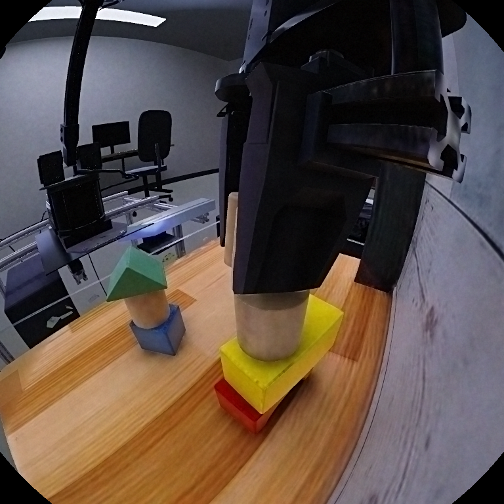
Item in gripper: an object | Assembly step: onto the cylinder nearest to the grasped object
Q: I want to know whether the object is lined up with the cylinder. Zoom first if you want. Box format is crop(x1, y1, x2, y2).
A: crop(190, 210, 340, 360)
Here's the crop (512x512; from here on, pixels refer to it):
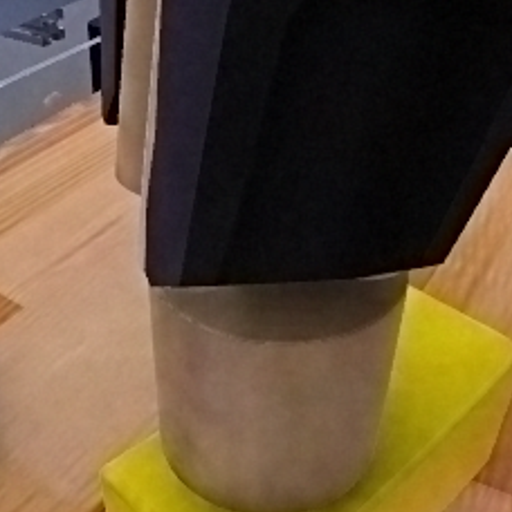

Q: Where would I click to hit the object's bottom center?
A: (252, 212)

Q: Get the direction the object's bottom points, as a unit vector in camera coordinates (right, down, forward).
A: [-0.11, 0.90, 0.43]

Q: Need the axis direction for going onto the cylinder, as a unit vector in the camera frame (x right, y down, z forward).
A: [0.01, 0.88, 0.47]

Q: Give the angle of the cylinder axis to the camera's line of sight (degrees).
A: 53.5

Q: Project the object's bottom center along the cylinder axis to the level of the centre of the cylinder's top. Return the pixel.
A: (251, 258)

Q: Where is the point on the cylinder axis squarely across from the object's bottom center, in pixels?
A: (281, 207)

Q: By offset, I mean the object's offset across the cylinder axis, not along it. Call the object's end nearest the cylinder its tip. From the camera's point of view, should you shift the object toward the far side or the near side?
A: The far side

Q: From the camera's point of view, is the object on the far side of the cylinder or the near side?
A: The near side

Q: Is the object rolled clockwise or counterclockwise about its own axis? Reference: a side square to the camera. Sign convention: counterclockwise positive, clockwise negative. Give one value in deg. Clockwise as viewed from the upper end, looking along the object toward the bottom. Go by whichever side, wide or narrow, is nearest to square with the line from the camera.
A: 21.1

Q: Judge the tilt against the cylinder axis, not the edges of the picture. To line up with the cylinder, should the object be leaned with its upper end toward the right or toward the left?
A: Its upper end should be leaned toward the left.

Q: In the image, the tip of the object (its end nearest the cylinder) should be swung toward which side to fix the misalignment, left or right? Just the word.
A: right

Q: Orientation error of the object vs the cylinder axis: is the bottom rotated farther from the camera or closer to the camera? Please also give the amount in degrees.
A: 3.1 deg closer

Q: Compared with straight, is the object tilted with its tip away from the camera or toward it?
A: It's tilted with its tip toward the camera.
